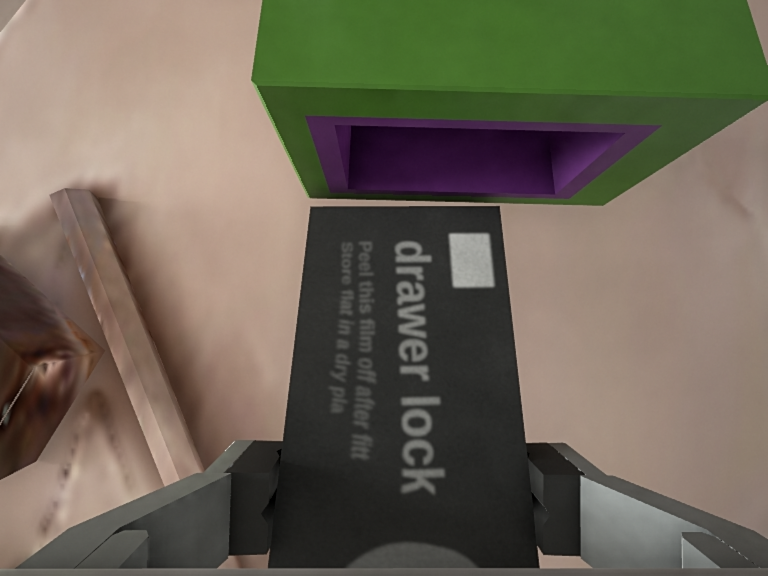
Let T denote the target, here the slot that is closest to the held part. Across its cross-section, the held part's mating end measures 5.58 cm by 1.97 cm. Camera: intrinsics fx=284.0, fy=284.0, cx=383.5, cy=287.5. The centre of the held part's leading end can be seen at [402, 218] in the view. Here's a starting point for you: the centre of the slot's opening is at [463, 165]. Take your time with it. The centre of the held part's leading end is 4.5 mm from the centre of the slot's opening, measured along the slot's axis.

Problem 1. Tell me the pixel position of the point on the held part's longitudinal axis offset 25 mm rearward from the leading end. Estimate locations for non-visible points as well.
[403, 296]
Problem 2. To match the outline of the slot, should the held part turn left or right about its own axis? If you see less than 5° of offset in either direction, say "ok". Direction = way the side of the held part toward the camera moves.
ok
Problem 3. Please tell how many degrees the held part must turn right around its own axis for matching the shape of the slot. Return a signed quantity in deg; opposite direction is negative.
-0.9
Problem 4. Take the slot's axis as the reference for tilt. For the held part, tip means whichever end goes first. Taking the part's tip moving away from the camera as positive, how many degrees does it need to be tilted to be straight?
1.6°
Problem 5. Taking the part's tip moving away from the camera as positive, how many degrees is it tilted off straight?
-1.6°
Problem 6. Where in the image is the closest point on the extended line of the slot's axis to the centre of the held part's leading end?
[464, 181]
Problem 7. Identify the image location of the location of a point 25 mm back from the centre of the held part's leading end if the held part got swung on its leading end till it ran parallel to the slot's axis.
[402, 296]
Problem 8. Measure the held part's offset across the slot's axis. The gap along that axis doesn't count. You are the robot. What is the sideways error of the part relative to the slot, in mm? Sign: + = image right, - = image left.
-16.9 mm
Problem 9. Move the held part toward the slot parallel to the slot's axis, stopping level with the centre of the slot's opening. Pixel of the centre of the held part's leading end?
[402, 205]
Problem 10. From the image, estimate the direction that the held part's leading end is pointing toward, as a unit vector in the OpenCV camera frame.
[0.01, -0.98, 0.18]
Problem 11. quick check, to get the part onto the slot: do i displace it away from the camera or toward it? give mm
toward the camera, 18.2 mm
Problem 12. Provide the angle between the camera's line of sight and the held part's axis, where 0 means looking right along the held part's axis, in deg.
65.9
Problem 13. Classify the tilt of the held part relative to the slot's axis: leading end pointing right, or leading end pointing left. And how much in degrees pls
0.4° left
